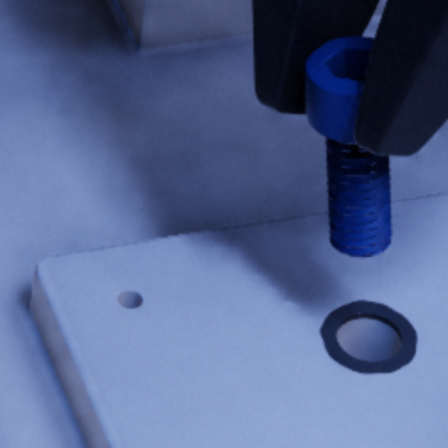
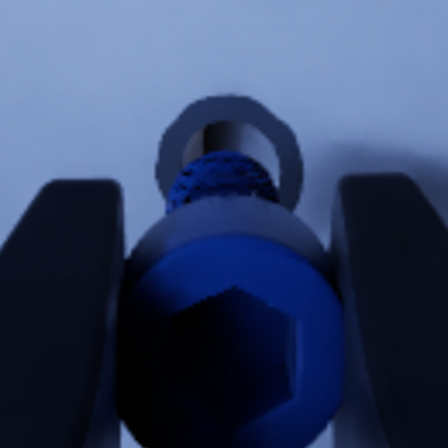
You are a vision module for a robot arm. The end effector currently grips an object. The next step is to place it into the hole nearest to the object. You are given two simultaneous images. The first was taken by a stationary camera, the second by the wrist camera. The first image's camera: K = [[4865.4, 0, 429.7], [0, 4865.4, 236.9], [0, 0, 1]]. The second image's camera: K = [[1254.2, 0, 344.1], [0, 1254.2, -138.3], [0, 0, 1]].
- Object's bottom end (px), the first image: (360, 240)
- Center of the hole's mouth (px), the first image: (369, 337)
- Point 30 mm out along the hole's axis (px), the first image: (401, 175)
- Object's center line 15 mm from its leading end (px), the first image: (357, 148)
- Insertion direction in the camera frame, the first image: [-0.14, 0.70, 0.70]
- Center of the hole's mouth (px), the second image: (229, 170)
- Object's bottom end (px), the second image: (223, 204)
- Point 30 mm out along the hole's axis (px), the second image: (143, 292)
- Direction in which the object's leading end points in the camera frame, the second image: [-0.11, -0.01, 0.99]
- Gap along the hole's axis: 17.8 mm
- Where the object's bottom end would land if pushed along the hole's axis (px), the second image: (261, 146)
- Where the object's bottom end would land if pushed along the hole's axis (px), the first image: (343, 335)

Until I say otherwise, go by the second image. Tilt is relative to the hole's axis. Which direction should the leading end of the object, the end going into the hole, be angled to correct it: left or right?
right

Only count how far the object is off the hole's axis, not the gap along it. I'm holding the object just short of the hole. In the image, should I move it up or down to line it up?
down

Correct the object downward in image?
Yes
